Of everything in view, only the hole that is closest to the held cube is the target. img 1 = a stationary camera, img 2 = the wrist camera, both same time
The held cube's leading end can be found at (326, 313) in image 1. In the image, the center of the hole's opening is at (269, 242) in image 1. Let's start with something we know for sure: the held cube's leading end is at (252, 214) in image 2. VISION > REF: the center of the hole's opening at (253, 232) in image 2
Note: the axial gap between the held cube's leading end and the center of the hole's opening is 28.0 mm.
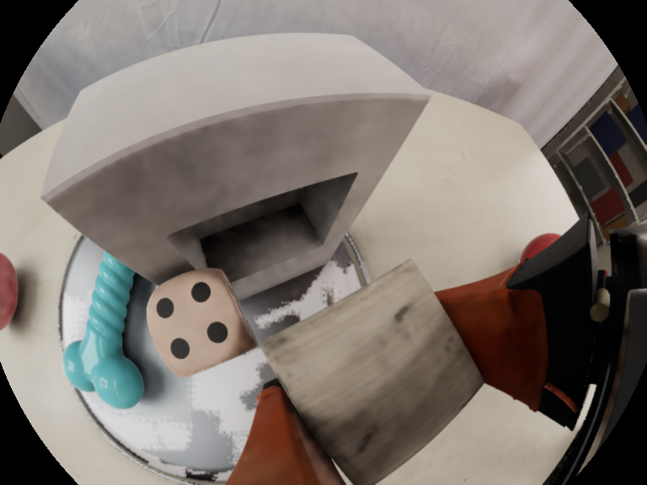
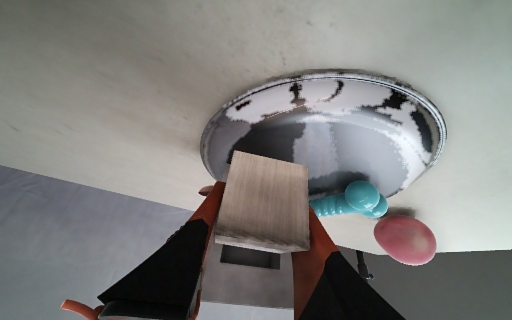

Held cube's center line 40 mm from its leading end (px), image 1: (384, 406)
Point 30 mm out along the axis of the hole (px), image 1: (309, 327)
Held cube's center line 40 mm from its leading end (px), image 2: (264, 198)
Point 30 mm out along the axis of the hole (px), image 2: (263, 225)
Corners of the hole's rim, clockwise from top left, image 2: (231, 200), (281, 209), (280, 269), (219, 262)
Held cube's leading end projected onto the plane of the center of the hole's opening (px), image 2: (245, 222)
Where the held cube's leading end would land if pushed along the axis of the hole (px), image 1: (291, 243)
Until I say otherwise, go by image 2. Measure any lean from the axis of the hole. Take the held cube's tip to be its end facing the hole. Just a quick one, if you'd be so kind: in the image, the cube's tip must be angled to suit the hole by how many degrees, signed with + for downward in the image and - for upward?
+2°
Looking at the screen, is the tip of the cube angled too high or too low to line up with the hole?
Too high
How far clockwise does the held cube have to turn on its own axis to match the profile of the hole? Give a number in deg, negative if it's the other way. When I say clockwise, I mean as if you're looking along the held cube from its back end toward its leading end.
-1
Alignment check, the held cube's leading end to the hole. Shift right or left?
Right
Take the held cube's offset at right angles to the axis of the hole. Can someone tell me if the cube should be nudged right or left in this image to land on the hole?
It should be nudged right.
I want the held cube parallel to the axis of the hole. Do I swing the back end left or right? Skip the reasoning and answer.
Right
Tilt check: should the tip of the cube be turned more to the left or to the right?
left
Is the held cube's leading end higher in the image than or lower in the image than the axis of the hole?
Higher
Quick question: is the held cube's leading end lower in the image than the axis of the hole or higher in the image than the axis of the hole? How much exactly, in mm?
Higher, 8.9 mm
